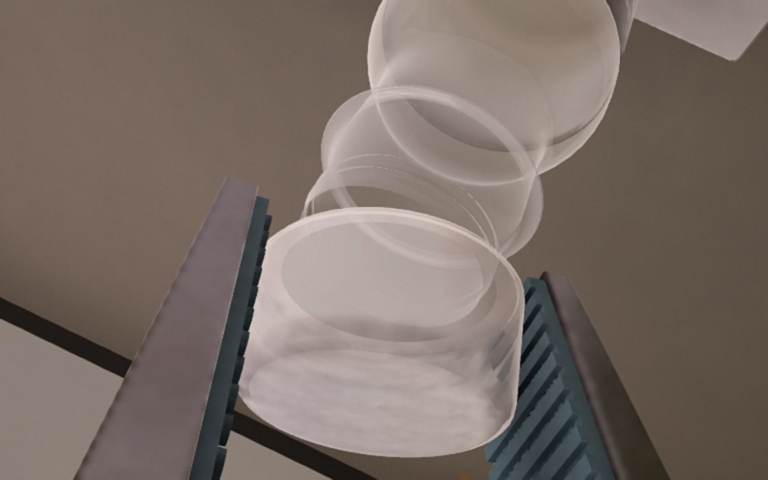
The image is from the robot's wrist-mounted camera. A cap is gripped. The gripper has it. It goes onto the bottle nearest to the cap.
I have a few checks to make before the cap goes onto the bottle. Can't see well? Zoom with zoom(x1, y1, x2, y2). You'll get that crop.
zoom(180, 20, 640, 480)
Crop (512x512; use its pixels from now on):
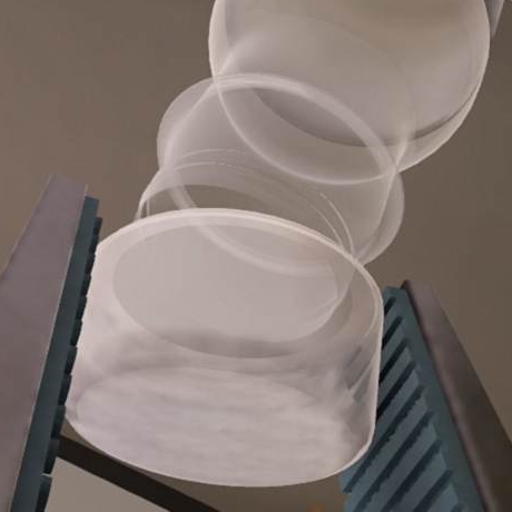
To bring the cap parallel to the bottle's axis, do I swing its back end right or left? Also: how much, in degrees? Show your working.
Leading end at (231, 299)
20 mm back along its center line: (213, 432)
If it were straight, that would be at (174, 416)
The difference has a component of 42.3 px right
At about 7.96 px/mm, that's 42.3 / 7.96 = 5.3 mm
Its back end leans asin(5.3 / 20) = 15° that way, so its leading end points left
=> Left, 15 degrees
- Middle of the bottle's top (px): (238, 255)
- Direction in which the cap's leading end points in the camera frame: [0.11, -0.80, 0.60]
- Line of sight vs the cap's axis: 57 degrees
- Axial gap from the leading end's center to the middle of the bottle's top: 8.1 mm
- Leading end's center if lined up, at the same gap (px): (218, 294)
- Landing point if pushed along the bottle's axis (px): (250, 259)
